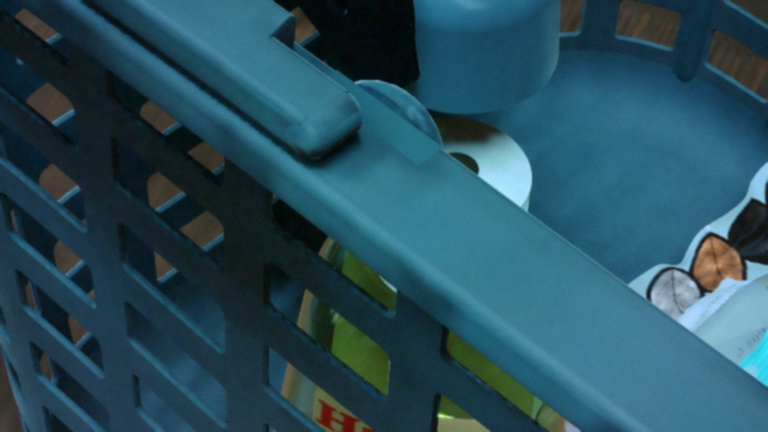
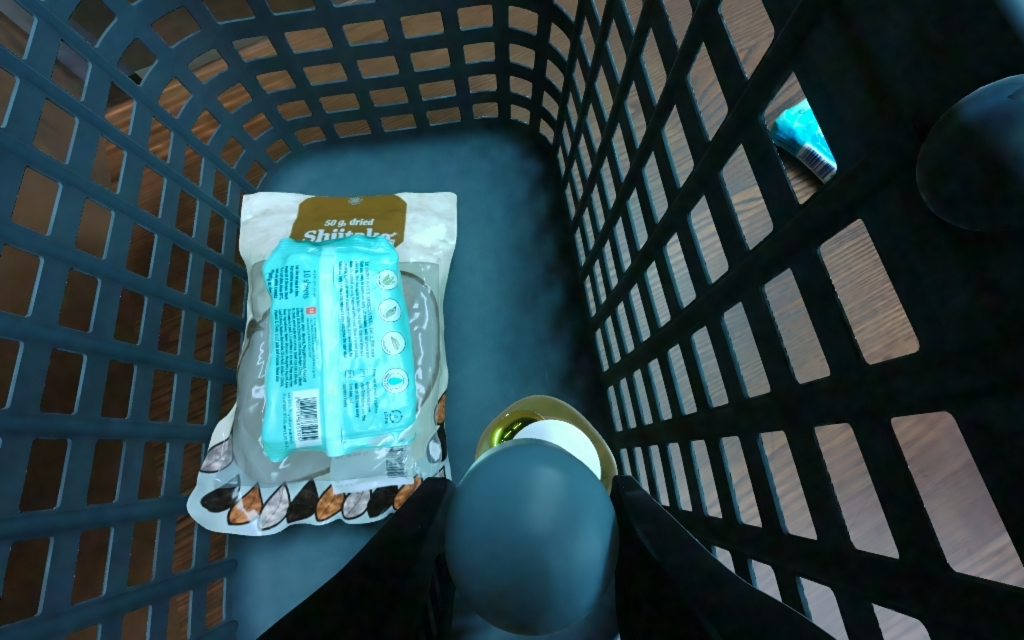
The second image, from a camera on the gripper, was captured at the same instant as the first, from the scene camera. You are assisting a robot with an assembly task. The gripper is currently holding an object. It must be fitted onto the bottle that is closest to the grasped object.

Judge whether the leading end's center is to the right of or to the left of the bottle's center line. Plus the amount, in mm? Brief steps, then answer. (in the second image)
Leading end at (527, 513), bottle at (551, 469)
Gap along the axis ≈ 19.1 mm
Pushed straight on, it lands at (528, 505)
Its miss has a component of 23.7 px left
Scale that way ≈ 3.6 px/mm
Offset = 23.7 / 3.6 = 6.6 mm
=> left, 6.6 mm
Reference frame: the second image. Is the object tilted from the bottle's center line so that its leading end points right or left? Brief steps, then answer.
Leading end at (527, 513)
20 mm back along its center line: (531, 535)
If it were straight, that would be at (527, 526)
The difference has a component of 4.2 px right
At about 5.31 px/mm, that's 4.2 / 5.31 = 0.8 mm
Its back end leans asin(0.8 / 20) = 2° that way, so its leading end points left
=> left
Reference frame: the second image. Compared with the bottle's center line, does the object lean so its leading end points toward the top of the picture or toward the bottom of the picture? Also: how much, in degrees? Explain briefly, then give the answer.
Leading end at (527, 513)
20 mm back along its center line: (531, 535)
If it were straight, that would be at (527, 526)
The difference has a component of 9.3 px toward the bottom of the picture
At about 5.85 px/mm, that's 9.3 / 5.85 = 1.6 mm
Its back end leans asin(1.6 / 20) = 5° that way, so its leading end points toward the top of the picture
=> up, 5°
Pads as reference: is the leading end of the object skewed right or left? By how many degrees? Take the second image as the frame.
left, 2°
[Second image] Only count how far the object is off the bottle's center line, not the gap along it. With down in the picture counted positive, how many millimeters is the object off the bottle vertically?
9.2 mm
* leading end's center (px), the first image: (463, 49)
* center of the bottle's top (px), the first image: (457, 168)
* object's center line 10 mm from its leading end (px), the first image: (465, 7)
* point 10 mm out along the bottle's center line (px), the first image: (463, 130)
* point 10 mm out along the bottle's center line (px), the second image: (553, 470)
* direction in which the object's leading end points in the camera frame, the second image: [0.00, 0.23, 0.97]
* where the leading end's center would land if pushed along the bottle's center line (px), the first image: (453, 123)
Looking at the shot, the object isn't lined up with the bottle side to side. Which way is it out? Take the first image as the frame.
Left
